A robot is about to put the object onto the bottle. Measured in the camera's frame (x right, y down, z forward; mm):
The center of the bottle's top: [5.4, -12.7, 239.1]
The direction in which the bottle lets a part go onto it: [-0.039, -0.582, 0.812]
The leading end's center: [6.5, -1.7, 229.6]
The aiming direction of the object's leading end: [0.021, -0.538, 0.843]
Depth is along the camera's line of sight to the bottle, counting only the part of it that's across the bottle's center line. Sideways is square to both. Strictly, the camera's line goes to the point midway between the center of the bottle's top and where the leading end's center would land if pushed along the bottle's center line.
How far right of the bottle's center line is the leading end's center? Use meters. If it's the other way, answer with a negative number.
0.0002

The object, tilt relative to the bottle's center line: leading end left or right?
right

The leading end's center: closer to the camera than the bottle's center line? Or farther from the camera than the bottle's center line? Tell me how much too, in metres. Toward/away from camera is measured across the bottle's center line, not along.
farther, 0.0034 m

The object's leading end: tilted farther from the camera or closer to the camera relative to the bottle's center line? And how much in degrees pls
farther, 3°
